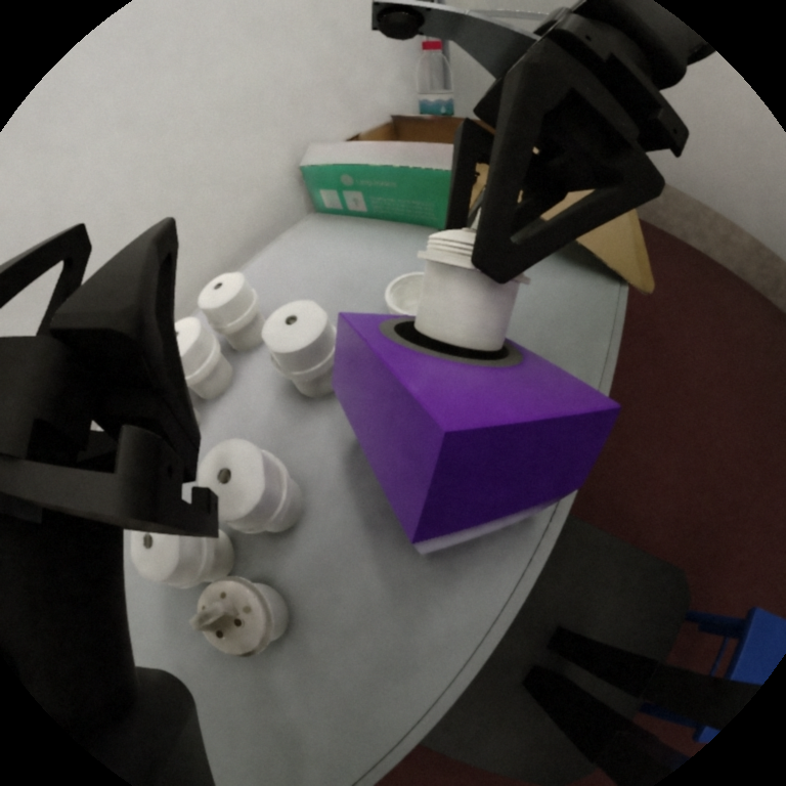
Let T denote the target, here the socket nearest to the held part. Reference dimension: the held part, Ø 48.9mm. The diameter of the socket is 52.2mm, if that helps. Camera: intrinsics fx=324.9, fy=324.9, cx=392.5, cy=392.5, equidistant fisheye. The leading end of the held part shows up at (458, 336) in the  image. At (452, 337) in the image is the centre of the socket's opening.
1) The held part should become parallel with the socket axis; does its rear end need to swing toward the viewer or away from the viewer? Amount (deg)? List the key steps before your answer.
If it were straight, the held part would be seen about 76° from end-on
It's seen about 78° from end-on
Its rear end leans 78 - 76 = 2° away from the viewer, so its leading end points toward the viewer
Answer: toward, 2 degrees
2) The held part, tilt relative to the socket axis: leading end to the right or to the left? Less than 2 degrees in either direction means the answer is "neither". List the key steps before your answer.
Leading end at (458, 336)
30 mm back along its center line: (473, 270)
If it were straight, that would be at (472, 269)
The difference has a component of 1.2 px to the right
At about 2.36 px/mm, that's 1.2 / 2.36 = 0.5 mm
Its rear end leans asin(0.5 / 30) = 1° that way, so its leading end points to the left
Answer: neither
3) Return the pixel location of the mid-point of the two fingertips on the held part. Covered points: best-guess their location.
(466, 267)
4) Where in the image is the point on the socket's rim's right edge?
(508, 351)
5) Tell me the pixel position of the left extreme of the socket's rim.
(395, 325)
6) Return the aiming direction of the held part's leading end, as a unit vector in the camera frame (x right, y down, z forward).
[-0.17, 0.89, 0.41]
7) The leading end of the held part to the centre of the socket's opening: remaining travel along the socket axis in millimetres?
1.2 mm
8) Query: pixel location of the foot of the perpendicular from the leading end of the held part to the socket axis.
(452, 335)
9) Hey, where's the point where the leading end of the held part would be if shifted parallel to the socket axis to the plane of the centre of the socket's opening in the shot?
(457, 338)
